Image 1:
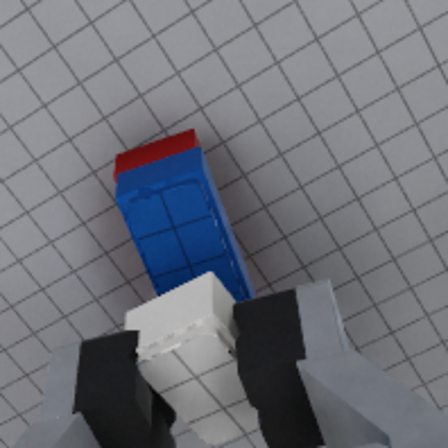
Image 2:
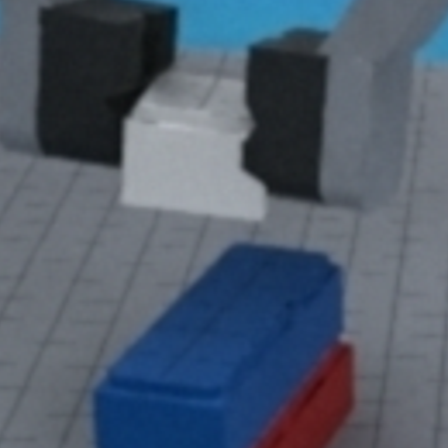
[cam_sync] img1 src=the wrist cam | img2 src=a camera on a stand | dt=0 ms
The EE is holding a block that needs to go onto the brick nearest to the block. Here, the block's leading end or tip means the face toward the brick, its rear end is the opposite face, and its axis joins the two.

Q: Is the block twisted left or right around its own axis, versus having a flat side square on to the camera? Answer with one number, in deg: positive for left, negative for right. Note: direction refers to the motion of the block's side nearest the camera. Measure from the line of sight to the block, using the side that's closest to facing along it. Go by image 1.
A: 30
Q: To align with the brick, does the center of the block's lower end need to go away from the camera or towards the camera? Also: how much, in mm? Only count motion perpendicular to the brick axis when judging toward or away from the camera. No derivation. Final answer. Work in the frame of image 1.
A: 3.2 mm away
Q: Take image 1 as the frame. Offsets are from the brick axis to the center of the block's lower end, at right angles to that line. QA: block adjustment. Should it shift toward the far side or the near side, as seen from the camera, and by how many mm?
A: Far side, 3.2 mm
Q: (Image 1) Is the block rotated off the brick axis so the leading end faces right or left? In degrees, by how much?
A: 1° right
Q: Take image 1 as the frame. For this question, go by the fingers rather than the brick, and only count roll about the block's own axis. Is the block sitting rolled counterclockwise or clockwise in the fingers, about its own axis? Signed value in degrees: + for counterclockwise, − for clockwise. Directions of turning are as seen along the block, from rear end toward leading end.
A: 14
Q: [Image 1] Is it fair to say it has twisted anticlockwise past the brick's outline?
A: Yes
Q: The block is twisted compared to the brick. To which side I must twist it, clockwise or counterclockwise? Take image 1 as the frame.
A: Clockwise
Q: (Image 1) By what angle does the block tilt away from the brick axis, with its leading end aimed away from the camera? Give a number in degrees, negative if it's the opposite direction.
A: -8
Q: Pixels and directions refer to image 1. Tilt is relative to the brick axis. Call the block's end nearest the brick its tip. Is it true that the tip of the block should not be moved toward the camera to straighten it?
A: Yes
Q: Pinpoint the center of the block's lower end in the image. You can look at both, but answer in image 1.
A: (207, 340)
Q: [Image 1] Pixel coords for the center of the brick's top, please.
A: (204, 302)
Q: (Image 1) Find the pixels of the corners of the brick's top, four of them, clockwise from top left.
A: (120, 205), (199, 179), (279, 389), (208, 408)
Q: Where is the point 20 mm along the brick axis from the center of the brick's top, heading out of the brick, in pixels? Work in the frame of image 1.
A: (209, 371)
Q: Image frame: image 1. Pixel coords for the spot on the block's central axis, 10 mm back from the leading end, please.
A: (209, 385)
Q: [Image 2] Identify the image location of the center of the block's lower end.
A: (203, 190)
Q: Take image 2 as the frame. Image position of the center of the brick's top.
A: (225, 307)
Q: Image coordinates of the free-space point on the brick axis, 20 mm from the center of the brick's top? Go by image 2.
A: (219, 151)
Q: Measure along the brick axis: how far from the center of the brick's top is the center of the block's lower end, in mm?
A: 16.0 mm
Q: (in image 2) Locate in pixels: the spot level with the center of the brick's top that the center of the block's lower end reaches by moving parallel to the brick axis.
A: (209, 315)
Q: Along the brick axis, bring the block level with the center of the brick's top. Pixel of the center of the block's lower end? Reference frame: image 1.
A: (204, 287)
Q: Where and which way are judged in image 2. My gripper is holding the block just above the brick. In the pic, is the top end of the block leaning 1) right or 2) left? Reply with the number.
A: 1
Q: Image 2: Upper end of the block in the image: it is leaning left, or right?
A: right
